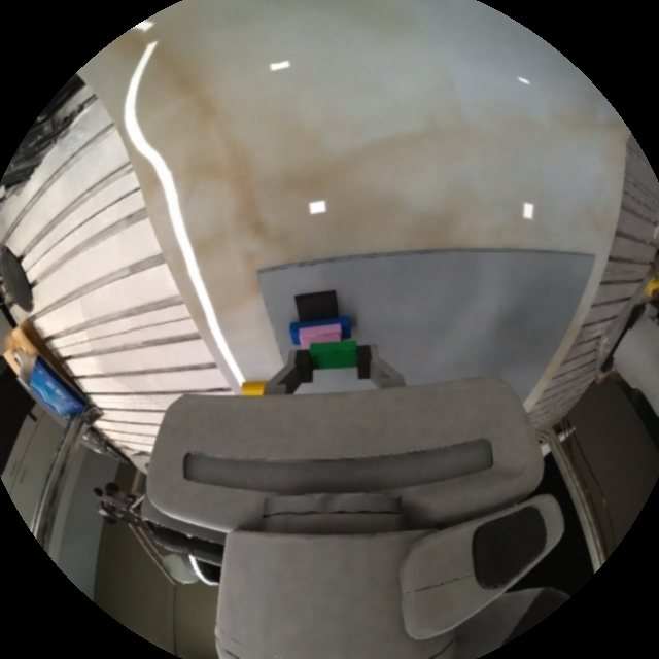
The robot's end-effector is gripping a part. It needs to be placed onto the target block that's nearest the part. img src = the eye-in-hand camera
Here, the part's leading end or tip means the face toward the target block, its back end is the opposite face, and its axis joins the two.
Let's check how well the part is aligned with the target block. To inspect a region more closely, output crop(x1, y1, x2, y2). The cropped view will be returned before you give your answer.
crop(290, 280, 400, 390)
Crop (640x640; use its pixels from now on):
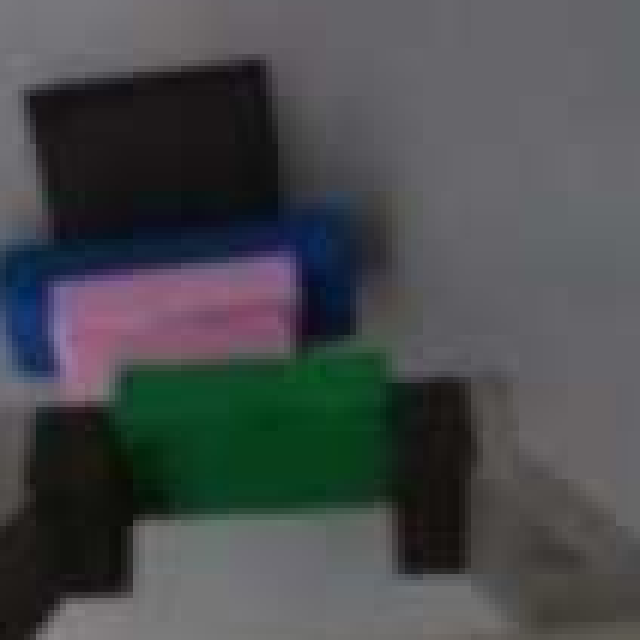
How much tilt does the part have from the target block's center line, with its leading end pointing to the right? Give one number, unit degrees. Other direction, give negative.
4
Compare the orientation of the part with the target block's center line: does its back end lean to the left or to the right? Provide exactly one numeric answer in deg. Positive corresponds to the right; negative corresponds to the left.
-4
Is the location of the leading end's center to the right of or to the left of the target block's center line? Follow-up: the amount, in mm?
Right, 8.5 mm
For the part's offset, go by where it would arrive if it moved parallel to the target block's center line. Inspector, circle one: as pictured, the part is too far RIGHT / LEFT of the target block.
Right
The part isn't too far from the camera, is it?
No, it isn't.
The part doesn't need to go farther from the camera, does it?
Yes, it does.
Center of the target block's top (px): [183, 370]
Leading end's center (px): [254, 408]
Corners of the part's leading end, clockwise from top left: [114, 366], [387, 351], [387, 448], [130, 462]
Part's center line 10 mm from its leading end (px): [255, 466]
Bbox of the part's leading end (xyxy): [114, 351, 387, 462]
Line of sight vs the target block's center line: 41 degrees
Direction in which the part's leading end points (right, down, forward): [0.00, -0.61, 0.80]
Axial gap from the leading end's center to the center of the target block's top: 14.2 mm
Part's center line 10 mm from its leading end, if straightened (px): [261, 467]
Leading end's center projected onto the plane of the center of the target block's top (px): [245, 333]
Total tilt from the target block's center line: 4 degrees
